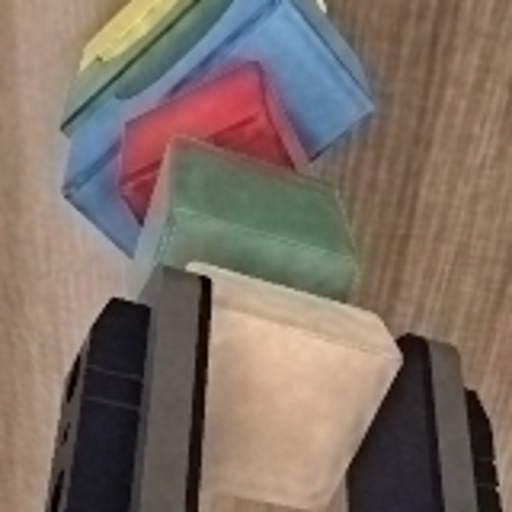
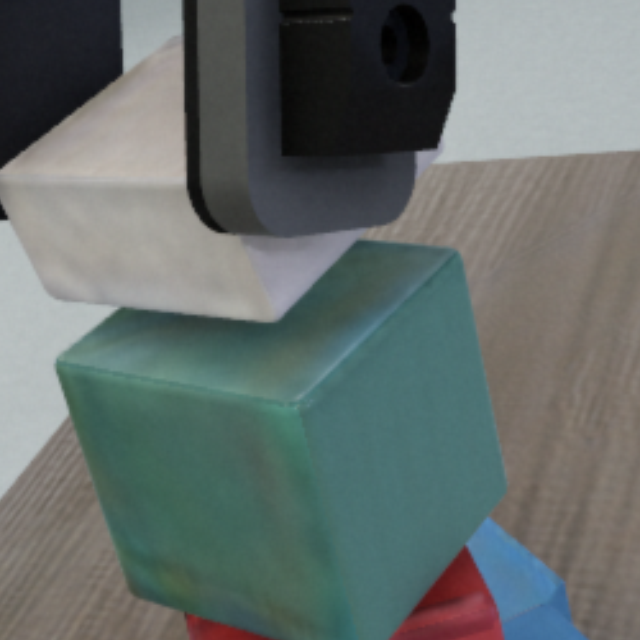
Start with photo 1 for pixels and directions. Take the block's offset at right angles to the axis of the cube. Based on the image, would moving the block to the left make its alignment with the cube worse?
No
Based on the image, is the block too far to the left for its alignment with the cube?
No
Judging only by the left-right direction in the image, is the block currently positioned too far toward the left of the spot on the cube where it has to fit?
No
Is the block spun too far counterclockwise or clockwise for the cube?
Clockwise
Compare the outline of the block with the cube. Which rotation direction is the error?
Clockwise
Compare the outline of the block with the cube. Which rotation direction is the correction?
Counterclockwise
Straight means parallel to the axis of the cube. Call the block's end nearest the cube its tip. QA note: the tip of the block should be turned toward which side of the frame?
Right
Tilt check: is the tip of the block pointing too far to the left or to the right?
left
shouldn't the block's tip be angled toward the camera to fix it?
yes
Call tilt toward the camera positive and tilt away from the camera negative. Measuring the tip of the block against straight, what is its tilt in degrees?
-5°
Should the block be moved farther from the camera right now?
No
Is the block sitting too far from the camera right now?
Yes
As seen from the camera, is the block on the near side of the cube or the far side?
far
